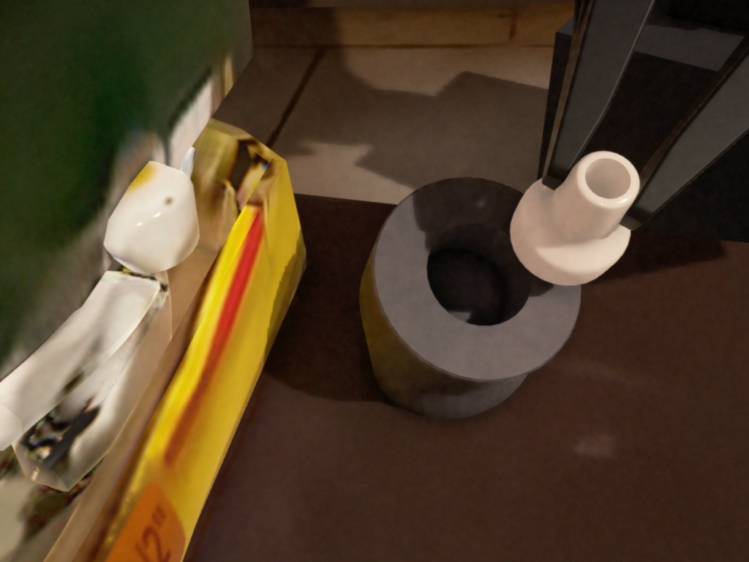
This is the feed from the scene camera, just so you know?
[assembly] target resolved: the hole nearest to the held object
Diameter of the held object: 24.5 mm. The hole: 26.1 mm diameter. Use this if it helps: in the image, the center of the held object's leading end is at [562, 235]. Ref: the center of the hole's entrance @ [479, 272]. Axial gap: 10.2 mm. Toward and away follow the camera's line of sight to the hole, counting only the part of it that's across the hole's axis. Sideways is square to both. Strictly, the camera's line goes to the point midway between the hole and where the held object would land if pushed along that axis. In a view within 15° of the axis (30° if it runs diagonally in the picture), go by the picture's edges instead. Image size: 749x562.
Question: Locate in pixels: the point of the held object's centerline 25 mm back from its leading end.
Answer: [601, 186]

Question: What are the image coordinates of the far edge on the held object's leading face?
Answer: [597, 202]

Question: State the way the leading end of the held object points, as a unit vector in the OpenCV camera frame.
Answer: [0.02, 0.30, 0.95]

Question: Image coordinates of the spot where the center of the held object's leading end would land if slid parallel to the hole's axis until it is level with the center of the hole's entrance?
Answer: [544, 251]

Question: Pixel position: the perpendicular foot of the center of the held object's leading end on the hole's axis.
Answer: [494, 258]

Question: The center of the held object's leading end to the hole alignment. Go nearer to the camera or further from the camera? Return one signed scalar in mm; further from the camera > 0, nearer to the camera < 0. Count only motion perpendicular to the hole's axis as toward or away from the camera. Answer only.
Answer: -16.8

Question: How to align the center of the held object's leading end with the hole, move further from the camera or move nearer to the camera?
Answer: Nearer

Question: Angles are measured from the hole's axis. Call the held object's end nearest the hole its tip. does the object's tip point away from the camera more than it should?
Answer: yes

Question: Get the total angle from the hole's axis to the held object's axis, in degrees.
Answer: 10°
